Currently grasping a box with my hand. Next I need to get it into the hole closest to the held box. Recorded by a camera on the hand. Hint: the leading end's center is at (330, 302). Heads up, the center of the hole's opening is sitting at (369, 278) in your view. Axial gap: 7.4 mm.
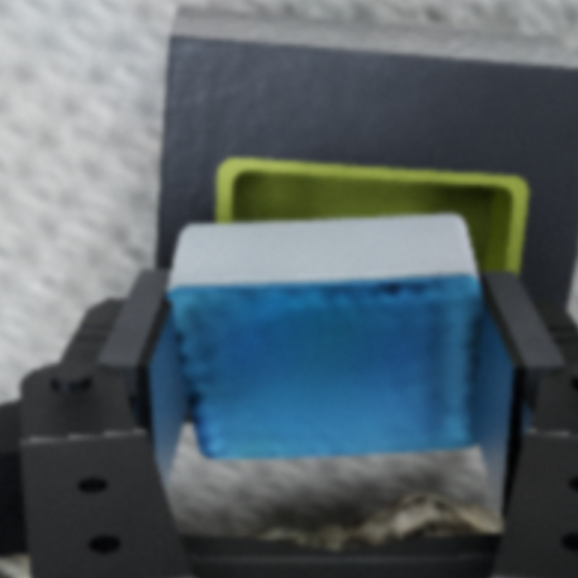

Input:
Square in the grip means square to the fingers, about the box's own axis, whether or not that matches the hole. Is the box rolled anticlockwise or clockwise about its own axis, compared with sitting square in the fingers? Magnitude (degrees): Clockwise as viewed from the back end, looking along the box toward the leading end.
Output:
Anticlockwise, 4°

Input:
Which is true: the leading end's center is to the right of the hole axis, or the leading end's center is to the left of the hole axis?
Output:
Left

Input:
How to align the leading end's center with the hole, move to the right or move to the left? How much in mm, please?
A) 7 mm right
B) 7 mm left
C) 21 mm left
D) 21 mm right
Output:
A

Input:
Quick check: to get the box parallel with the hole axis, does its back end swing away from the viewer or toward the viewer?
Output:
Toward

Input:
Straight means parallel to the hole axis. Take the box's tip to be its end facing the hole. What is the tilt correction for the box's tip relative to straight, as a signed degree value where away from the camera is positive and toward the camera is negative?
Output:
+8°

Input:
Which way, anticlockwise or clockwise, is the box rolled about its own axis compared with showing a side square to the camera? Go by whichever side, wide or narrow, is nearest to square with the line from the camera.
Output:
Anticlockwise

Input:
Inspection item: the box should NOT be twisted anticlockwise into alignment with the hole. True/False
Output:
True

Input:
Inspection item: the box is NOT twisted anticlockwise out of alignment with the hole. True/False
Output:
False
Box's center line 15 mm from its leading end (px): (331, 358)
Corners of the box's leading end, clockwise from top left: (180, 221), (470, 208), (467, 372), (203, 383)
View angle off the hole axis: 24°
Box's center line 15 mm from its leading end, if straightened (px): (341, 343)
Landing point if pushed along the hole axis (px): (325, 284)
